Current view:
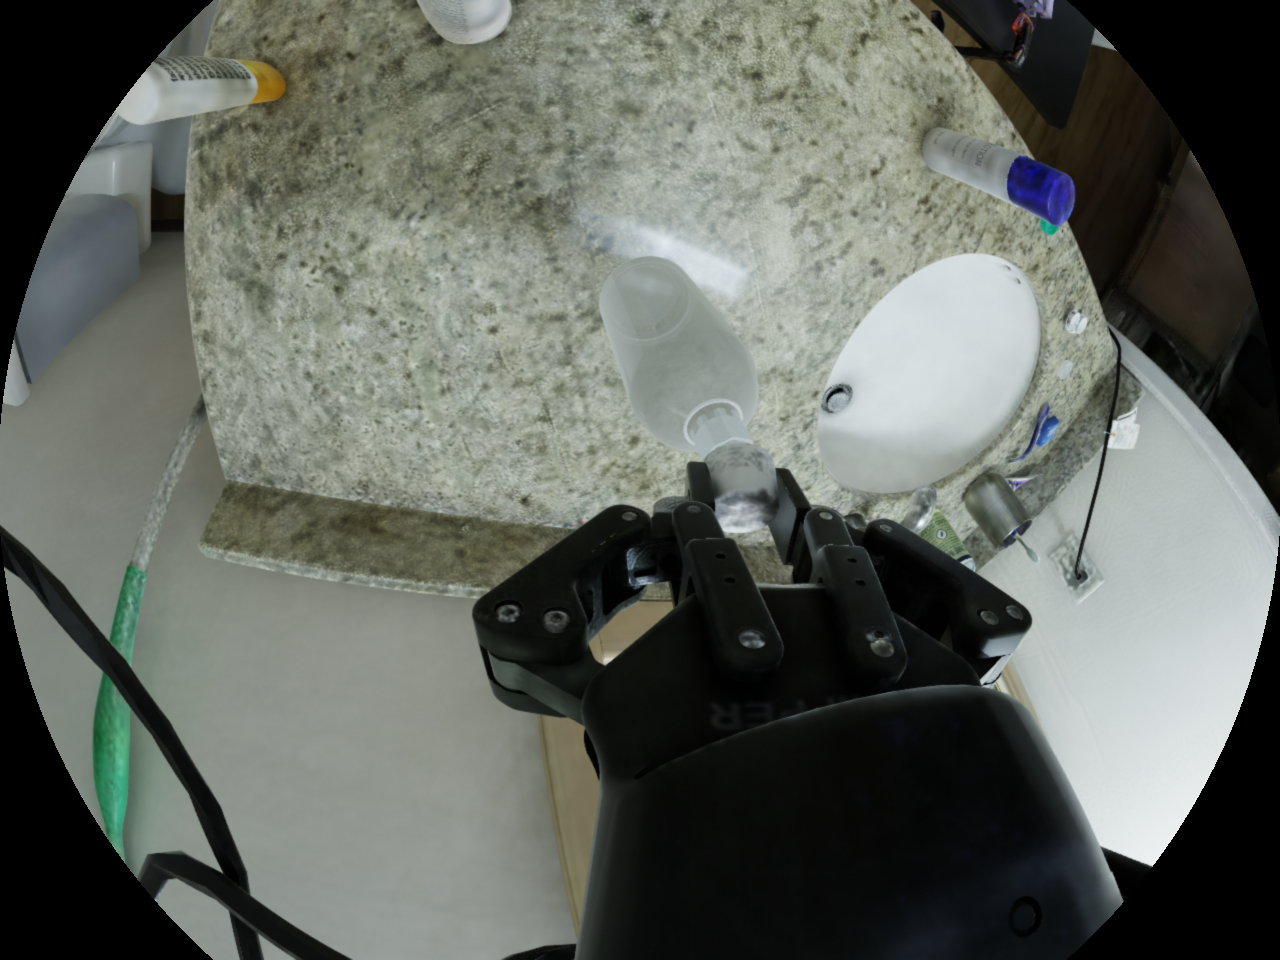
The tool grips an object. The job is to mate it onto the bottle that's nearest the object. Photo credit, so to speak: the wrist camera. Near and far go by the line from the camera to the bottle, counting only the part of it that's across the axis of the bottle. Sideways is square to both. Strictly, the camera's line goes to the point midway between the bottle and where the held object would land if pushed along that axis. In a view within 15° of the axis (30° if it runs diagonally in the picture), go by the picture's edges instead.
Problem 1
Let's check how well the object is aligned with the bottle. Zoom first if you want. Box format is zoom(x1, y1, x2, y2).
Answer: zoom(680, 390, 820, 530)
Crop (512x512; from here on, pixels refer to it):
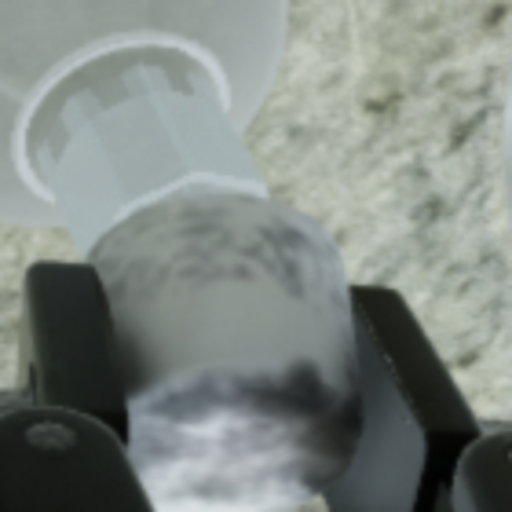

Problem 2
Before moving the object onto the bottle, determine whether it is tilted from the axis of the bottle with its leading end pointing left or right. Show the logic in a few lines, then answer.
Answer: Leading end at (212, 283)
20 mm back along its center line: (224, 441)
If it were straight, that would be at (281, 424)
The difference has a component of 58.6 px left
At about 10.08 px/mm, that's 58.6 / 10.08 = 5.8 mm
Its rear end leans asin(5.8 / 20) = 17° that way, so its leading end points right
Final answer: Right

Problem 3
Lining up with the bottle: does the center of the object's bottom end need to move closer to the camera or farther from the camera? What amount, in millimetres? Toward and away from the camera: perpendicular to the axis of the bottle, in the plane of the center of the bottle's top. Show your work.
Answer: Leading end at (212, 283), bottle at (185, 249)
Gap along the axis ≈ 8.1 mm
Pushed straight on, it lands at (186, 231)
Its miss has a component of 15.7 px closer to the camera
Scale that way ≈ 5.95 px/mm
Offset = 15.7 / 5.95 = 2.6 mm
Final answer: 2.6 mm farther
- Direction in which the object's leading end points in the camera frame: [0.07, -0.80, 0.60]
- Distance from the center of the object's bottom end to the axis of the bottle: 2.8 mm
